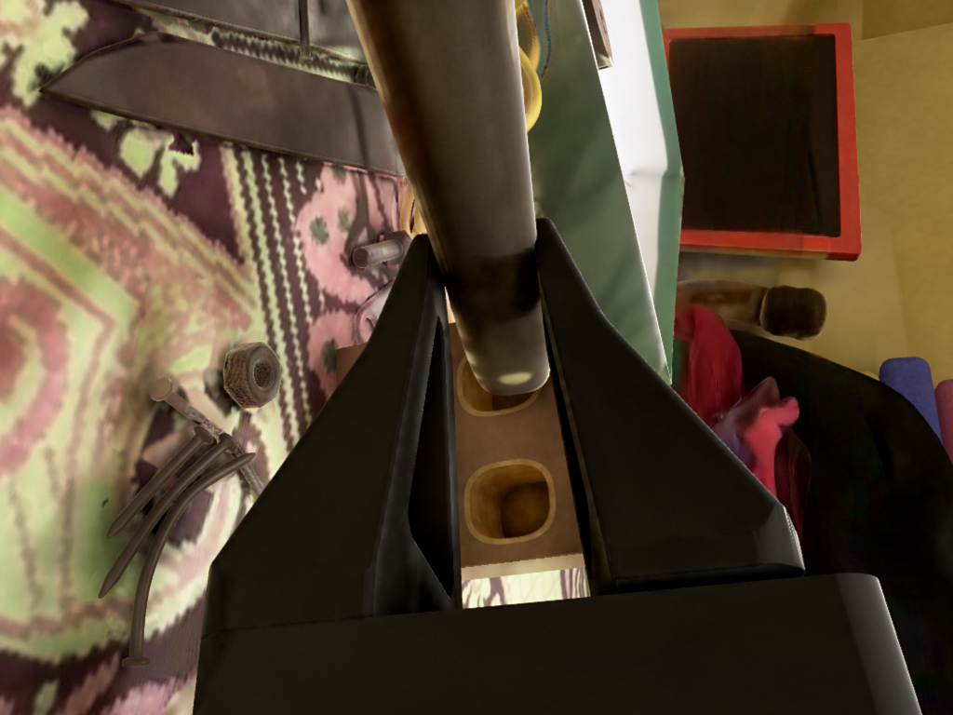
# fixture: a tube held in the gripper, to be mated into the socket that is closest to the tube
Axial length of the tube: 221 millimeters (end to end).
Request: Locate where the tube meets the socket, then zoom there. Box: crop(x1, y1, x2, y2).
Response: crop(300, 140, 640, 480)
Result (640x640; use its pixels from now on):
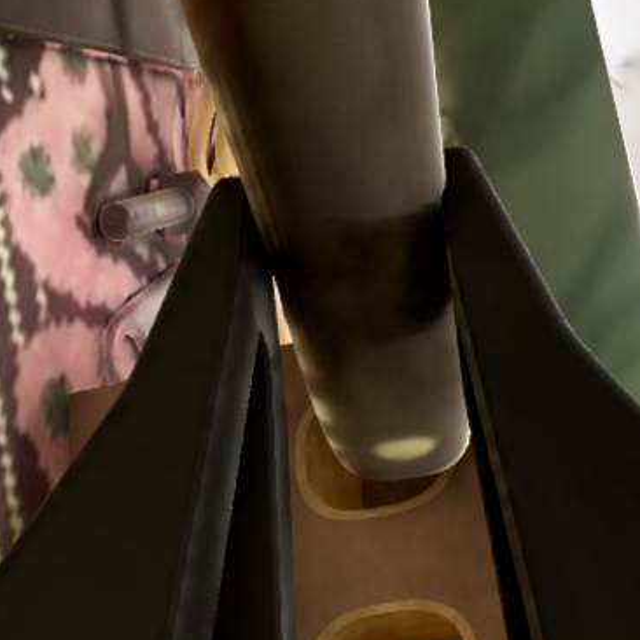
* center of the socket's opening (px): (373, 446)
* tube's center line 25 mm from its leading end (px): (384, 355)
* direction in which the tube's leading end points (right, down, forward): [0.12, 0.35, 0.93]
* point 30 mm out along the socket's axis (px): (285, 370)
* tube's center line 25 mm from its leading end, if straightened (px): (330, 361)
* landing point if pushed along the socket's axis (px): (407, 433)
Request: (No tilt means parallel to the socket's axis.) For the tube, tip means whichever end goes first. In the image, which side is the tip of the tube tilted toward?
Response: Left
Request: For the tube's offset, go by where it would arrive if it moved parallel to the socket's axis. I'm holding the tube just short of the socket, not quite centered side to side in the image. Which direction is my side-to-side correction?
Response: Leftward.
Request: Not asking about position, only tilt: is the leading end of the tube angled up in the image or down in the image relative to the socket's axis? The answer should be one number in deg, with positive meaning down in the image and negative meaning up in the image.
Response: 0
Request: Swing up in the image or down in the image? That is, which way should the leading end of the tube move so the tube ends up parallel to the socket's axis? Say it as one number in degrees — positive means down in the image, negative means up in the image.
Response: 0
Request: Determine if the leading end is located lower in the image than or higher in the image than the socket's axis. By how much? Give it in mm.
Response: 1 mm higher
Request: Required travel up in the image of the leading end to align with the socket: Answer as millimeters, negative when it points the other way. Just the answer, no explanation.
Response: -1
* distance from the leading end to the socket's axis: 5 mm
